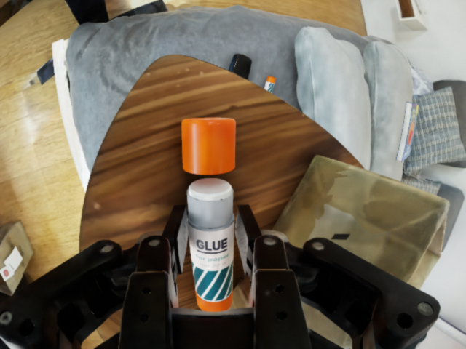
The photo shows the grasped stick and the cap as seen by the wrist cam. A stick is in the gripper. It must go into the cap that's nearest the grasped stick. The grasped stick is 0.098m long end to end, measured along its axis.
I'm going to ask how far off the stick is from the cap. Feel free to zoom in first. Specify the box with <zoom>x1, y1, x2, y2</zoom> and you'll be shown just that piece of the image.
<zoom>110, 140, 300, 330</zoom>
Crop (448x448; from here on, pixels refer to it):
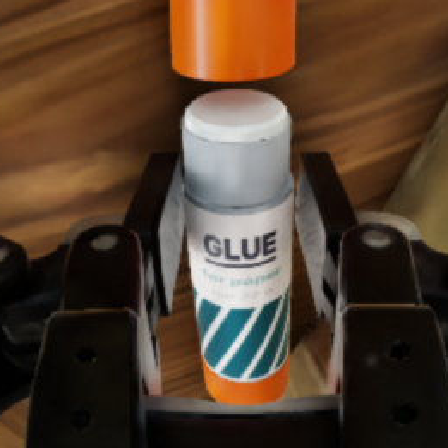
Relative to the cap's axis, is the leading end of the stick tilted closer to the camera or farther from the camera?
Closer
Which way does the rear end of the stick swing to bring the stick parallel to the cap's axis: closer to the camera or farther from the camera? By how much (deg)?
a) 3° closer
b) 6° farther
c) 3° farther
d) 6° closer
a
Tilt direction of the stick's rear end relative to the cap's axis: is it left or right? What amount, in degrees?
0°
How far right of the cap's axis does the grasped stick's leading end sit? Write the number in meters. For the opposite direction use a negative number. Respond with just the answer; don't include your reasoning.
0.0003
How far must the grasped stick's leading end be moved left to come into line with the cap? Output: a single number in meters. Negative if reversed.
0.0003
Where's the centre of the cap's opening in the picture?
[233, 63]
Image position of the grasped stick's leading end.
[235, 105]
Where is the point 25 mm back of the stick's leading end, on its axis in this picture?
[238, 200]
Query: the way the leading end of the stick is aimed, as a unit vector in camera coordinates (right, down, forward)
[0.02, -0.94, -0.35]
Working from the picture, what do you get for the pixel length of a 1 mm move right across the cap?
4.5
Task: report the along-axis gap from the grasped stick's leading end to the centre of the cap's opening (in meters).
0.0087
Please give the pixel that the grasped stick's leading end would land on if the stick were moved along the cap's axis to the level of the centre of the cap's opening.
[234, 67]
